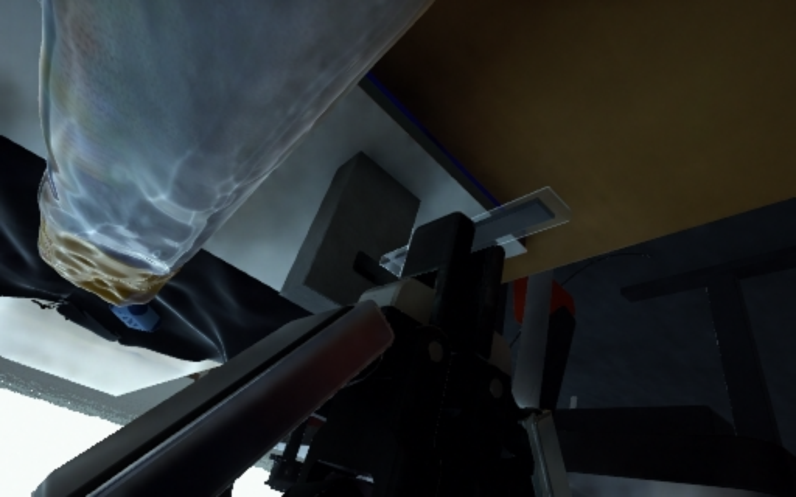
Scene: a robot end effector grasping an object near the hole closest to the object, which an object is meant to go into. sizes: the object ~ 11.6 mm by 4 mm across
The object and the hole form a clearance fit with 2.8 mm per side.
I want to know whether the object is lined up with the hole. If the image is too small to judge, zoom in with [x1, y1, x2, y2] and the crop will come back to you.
[300, 190, 460, 350]
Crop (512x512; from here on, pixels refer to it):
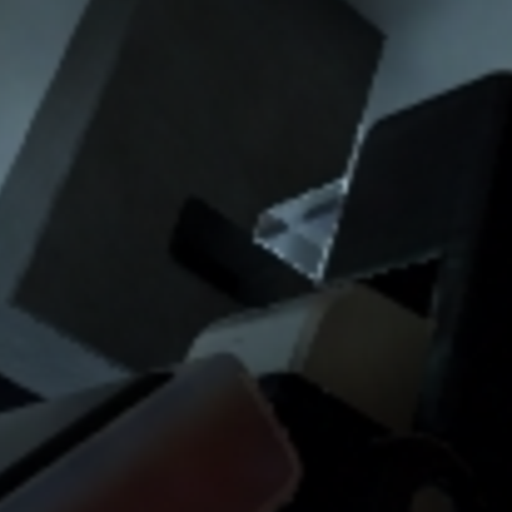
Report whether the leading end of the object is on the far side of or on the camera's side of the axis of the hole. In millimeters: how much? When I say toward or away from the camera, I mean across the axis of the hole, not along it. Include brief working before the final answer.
Leading end at (290, 250), hole at (228, 257)
Gap along the axis ≈ 13.7 mm
Pushed straight in, it lands at (220, 276)
Its miss has a component of 14.5 px towards the camera
Scale that way ≈ 6.05 px/mm
Offset = 14.5 / 6.05 = 2.4 mm
=> Camera's side, 2.4 mm
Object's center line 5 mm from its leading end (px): (317, 239)
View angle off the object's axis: 43°
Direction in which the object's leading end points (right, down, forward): [-0.65, 0.27, 0.71]
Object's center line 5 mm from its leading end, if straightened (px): (318, 239)
